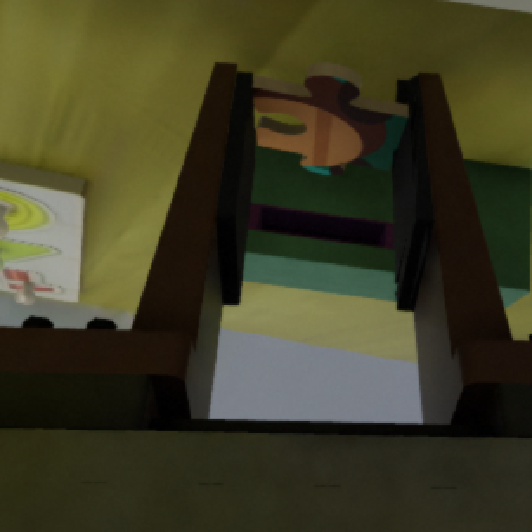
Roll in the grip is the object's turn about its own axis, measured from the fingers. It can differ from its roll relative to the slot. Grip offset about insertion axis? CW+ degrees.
+9°

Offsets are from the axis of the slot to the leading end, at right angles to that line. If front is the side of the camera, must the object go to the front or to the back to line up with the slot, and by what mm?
To the front, 7 mm.

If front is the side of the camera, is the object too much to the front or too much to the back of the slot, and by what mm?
Too much to the back, 7 mm.

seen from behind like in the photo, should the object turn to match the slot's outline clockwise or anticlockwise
anticlockwise

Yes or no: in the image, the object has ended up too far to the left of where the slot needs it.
Yes

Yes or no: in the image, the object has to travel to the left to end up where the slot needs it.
No

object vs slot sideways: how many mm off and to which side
3 mm, left
